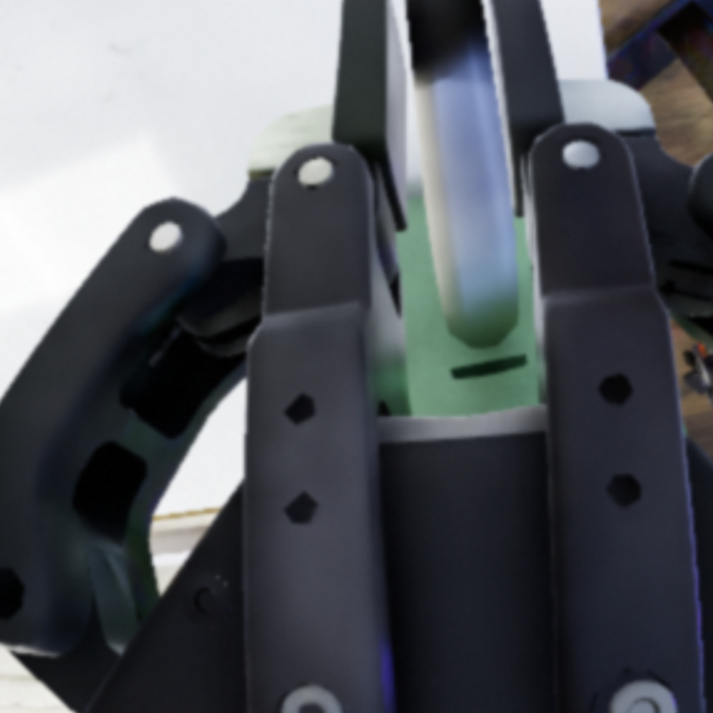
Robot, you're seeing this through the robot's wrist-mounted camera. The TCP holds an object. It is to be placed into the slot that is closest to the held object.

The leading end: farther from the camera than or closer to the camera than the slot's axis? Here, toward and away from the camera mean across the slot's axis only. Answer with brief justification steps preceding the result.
Leading end at x=484, y=344, slot at x=488, y=368
Gap along the axis ≈ 2.3 mm
Pushed straight in, it lands at x=486, y=351
Its miss has a component of 17.1 px farther from the camera
Scale that way ≈ 3.13 px/mm
Offset = 17.1 / 3.13 = 5.5 mm
Answer: Farther
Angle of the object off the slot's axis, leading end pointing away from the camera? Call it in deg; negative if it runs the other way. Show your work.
Leading end at x=484, y=344
50 mm back along its center line: x=463, y=163
If it were straight, that would be at x=437, y=166
The difference has a component of 2.6 px closer to the camera
At about 2.73 px/mm, that's 2.6 / 2.73 = 1.0 mm
Its tail end leans asin(1.0 / 50) = 1° that way, so its leading end points farther from the camera
Answer: 1
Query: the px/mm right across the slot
4.3
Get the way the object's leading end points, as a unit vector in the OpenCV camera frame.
[0.11, 0.66, 0.74]
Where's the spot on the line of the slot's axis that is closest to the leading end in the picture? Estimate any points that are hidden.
x=486, y=361
